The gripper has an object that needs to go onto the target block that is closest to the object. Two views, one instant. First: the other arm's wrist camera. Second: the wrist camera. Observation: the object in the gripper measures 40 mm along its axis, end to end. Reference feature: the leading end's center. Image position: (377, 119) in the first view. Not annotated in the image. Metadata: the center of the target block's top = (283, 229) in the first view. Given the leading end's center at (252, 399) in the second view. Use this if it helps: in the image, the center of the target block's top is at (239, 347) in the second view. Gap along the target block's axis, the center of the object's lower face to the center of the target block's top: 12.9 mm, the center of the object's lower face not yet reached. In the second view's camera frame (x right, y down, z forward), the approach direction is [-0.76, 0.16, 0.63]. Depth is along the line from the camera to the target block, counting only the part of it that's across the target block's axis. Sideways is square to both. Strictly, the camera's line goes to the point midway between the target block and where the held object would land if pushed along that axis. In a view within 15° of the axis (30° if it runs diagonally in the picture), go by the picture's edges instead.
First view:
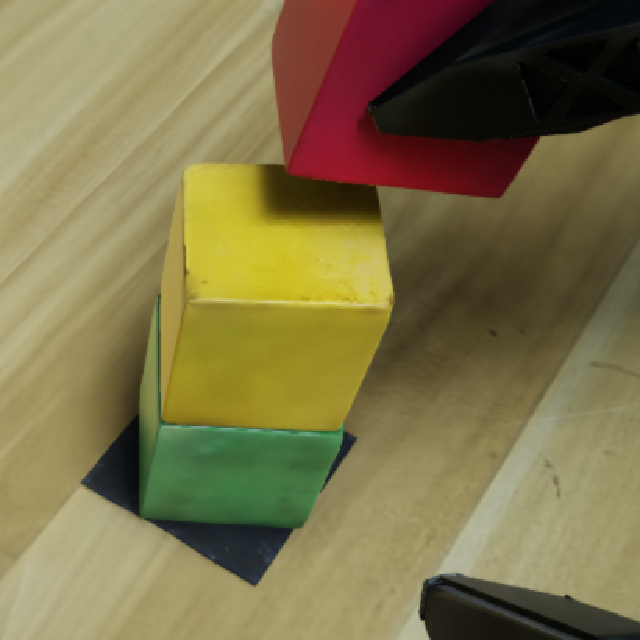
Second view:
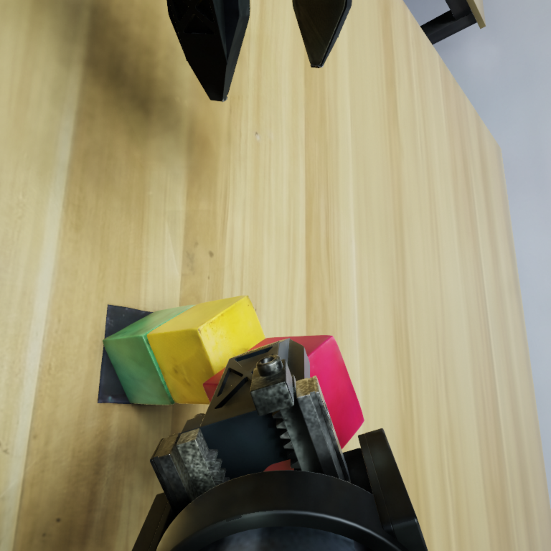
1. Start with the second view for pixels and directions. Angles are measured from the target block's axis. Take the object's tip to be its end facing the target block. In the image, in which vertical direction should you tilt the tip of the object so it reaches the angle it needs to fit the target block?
Down
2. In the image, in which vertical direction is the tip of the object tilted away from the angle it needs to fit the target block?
Up
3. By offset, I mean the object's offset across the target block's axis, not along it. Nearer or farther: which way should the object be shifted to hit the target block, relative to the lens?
Farther
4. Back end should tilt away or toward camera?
away
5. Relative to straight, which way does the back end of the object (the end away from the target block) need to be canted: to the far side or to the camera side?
Far side
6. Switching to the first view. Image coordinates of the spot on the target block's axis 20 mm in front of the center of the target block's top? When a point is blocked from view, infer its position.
(307, 147)
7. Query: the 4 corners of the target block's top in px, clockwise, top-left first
(179, 159), (373, 164), (401, 308), (185, 300)
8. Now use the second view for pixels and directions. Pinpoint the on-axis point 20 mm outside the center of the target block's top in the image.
(271, 344)
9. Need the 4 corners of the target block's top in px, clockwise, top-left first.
(195, 328), (249, 293), (276, 362), (228, 407)
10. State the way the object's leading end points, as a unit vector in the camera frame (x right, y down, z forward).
[-0.70, 0.12, 0.71]
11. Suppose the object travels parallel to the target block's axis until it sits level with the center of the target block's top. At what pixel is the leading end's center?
(231, 398)
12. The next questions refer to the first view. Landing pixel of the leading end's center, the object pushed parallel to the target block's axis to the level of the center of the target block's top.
(359, 171)
